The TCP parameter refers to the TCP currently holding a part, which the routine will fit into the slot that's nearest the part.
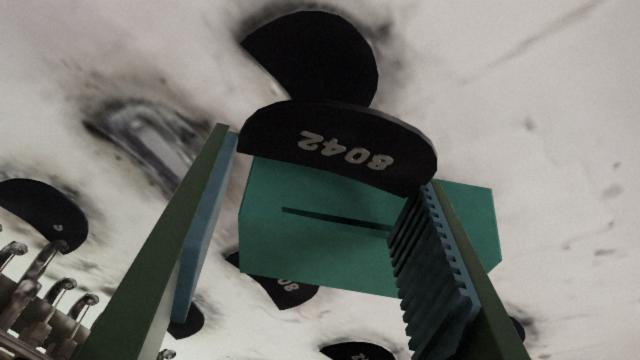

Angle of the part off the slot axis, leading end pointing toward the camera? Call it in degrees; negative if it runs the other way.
-13
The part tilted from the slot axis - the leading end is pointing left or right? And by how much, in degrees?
14° left
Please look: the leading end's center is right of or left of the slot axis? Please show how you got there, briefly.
Leading end at (323, 175), slot at (360, 223)
Gap along the axis ≈ 22.6 mm
Pushed straight in, it lands at (313, 215)
Its miss has a component of 47.1 px left
Scale that way ≈ 2.95 px/mm
Offset = 47.1 / 2.95 = 16.0 mm
Answer: left
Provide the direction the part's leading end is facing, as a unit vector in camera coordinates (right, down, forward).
[-0.29, 0.32, 0.90]
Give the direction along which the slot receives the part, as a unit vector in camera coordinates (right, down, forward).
[-0.14, 0.58, 0.80]
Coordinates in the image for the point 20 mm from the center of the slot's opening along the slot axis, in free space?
(374, 190)
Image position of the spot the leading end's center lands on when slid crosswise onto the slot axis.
(376, 185)
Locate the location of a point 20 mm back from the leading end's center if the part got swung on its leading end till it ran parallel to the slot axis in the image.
(334, 130)
